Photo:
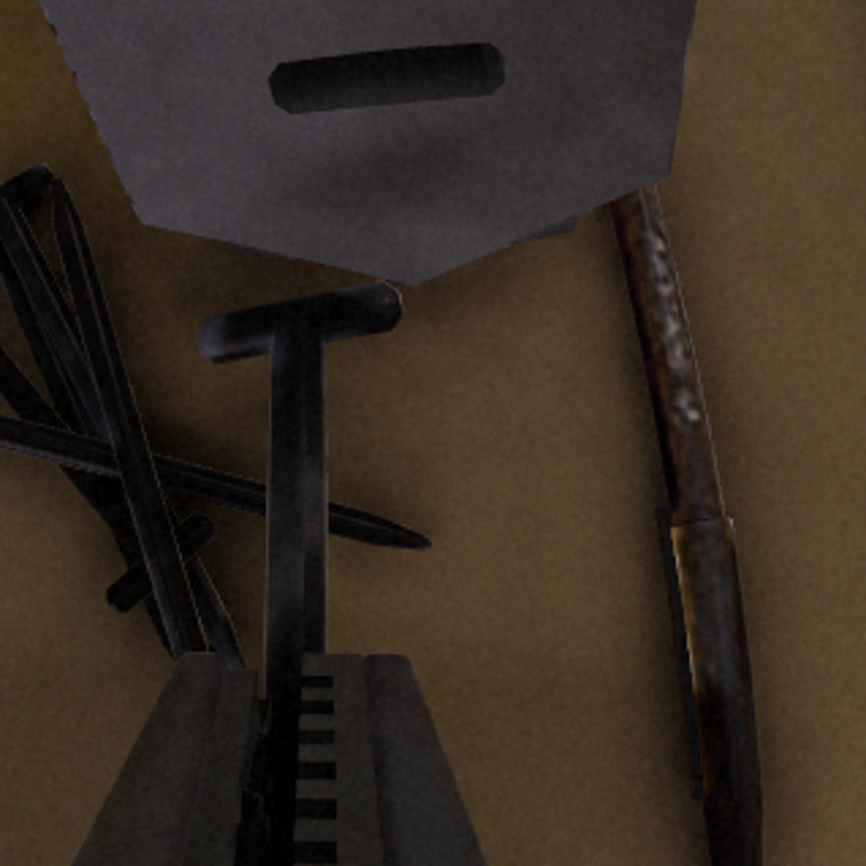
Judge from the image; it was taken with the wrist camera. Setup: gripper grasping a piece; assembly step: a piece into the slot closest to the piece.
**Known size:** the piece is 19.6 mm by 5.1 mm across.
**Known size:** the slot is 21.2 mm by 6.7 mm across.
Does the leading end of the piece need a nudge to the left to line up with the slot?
No

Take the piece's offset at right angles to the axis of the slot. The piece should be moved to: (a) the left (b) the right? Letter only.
b

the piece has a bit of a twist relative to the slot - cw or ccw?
ccw

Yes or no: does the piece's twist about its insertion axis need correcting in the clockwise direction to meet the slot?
Yes

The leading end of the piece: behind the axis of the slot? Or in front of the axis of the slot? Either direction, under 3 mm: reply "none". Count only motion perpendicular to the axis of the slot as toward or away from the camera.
Behind

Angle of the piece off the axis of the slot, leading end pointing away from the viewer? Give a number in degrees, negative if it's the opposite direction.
-1.6

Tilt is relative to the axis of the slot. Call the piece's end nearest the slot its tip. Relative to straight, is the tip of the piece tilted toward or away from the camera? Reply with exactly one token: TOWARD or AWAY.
TOWARD
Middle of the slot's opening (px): (387, 77)
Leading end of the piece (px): (298, 302)
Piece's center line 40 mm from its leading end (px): (294, 728)
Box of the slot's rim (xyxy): [267, 43, 504, 113]
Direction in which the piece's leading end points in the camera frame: [0.02, -0.94, 0.35]
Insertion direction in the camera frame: [0.01, -0.93, 0.37]
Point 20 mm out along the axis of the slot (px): (402, 241)
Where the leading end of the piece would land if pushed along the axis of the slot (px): (297, 195)
